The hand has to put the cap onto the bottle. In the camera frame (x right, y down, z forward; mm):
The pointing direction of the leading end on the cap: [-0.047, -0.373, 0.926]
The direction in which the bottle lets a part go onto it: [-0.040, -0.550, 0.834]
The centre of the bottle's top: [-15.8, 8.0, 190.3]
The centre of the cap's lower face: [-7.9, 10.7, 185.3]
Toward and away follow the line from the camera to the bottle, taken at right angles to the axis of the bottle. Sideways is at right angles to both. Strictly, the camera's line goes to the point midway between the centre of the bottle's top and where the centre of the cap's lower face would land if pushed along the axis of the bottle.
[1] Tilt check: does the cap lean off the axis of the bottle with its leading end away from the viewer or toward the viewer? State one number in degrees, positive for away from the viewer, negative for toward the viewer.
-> +11

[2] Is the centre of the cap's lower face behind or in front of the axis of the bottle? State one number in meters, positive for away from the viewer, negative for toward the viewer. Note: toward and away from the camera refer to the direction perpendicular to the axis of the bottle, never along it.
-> -0.0009

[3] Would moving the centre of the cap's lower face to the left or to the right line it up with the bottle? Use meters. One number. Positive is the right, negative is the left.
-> -0.0076
